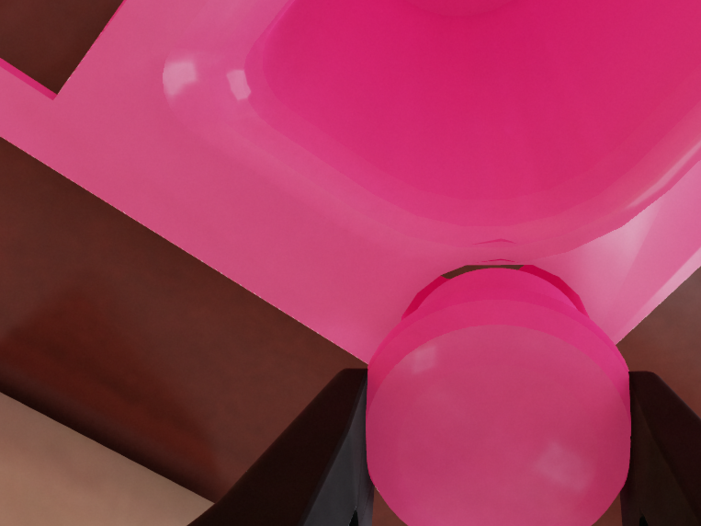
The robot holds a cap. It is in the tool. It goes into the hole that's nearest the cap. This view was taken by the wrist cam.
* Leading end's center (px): [497, 353]
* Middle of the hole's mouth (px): [494, 340]
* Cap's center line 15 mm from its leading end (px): [497, 419]
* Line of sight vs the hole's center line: 37°
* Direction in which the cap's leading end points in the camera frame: [0.05, -0.31, 0.95]
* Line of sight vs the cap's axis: 27°
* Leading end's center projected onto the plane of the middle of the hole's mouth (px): [493, 328]
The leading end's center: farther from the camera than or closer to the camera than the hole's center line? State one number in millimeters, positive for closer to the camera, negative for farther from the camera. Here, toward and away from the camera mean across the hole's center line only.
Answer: 1.7
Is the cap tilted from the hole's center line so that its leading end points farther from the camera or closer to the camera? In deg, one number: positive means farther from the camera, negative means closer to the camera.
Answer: 10
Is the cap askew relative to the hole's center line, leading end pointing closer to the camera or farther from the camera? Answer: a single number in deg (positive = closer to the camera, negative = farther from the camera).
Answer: -10
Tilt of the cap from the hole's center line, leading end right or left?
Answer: Right
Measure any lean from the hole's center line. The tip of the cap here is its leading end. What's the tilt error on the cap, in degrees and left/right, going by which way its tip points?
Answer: 4° right
